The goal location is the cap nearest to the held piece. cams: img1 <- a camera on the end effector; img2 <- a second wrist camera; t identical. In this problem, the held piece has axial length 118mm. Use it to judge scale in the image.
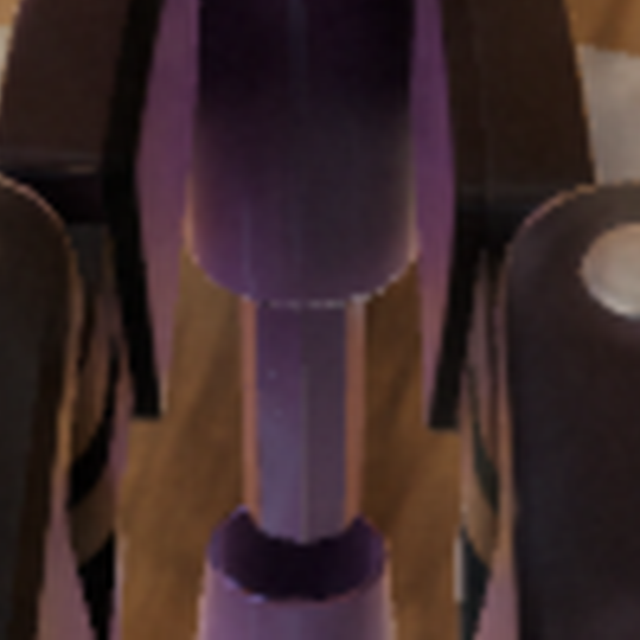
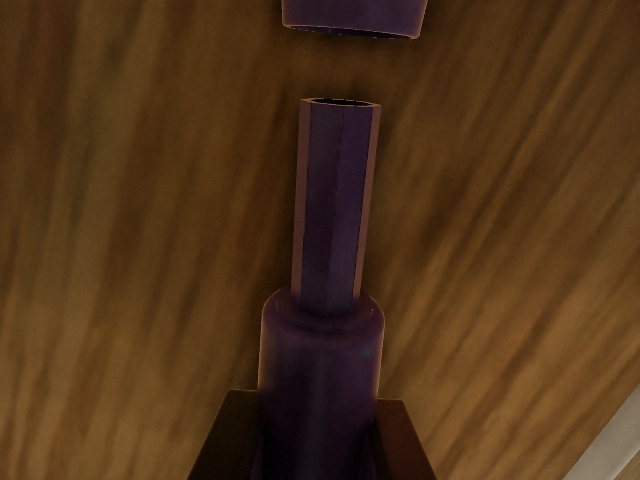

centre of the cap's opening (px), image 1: (297, 549)
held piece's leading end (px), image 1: (302, 505)
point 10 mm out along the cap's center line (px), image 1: (299, 464)
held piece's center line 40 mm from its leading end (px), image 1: (303, 85)
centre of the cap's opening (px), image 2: (350, 32)
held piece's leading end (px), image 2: (340, 102)
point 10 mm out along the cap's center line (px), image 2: (340, 126)
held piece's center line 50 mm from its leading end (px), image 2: (312, 441)
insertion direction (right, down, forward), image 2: [0.09, -0.92, -0.39]
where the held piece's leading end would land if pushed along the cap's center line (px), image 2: (348, 31)
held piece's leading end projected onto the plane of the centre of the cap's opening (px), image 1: (301, 565)
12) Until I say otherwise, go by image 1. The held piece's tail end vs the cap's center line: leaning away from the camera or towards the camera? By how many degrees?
towards, 1°
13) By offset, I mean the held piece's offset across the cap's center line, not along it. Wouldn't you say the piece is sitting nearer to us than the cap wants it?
Yes
